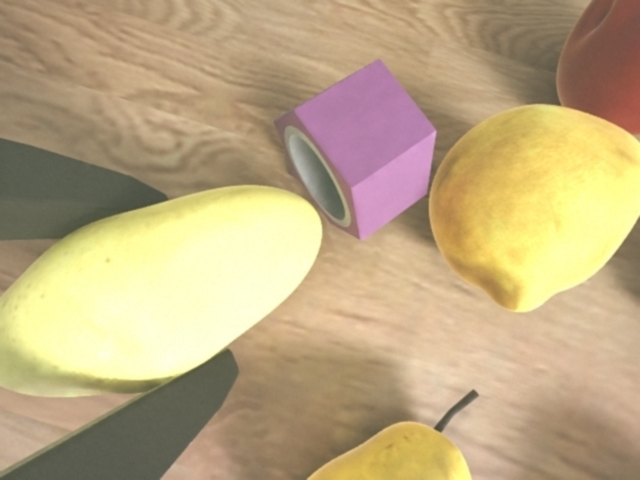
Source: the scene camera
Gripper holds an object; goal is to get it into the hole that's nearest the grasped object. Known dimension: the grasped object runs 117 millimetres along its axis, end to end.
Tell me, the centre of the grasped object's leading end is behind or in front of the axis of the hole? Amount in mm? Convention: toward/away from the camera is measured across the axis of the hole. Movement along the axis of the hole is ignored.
In front, 5.7 mm
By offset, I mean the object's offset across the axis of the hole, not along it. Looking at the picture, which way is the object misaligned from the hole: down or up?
Down
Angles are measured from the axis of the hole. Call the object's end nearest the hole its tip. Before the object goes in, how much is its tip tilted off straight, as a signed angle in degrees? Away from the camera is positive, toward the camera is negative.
-8°
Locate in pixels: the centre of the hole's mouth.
(316, 180)
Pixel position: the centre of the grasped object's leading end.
(318, 215)
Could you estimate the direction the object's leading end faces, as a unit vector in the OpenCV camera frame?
[0.90, -0.42, 0.04]
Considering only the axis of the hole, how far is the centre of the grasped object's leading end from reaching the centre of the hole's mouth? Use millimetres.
8.2 mm
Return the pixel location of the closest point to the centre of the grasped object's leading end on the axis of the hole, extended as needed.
(298, 191)
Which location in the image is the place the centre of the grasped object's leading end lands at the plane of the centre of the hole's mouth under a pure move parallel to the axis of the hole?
(336, 203)
